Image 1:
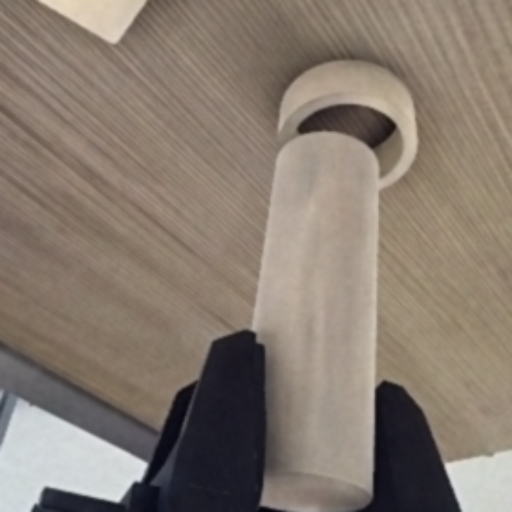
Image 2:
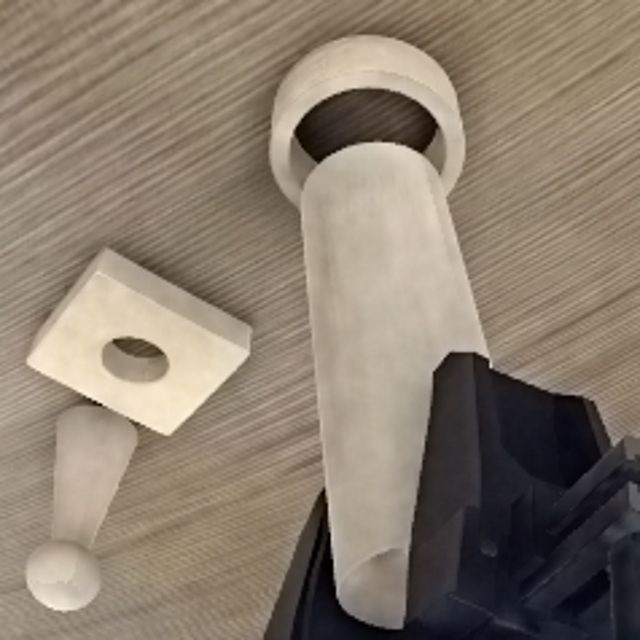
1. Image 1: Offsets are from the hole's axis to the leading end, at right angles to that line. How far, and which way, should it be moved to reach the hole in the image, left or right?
5.6 mm right
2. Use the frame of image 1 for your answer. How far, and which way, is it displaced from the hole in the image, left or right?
5.6 mm left
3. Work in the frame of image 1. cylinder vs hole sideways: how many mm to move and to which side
5.6 mm, right
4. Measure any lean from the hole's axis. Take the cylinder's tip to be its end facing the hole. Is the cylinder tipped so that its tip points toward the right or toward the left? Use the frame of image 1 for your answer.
Its tip points toward the right.
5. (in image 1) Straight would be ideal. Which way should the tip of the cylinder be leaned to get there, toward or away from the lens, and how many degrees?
Away from the lens, 5°
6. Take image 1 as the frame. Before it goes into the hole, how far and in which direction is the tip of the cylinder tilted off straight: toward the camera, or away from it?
5° toward the camera
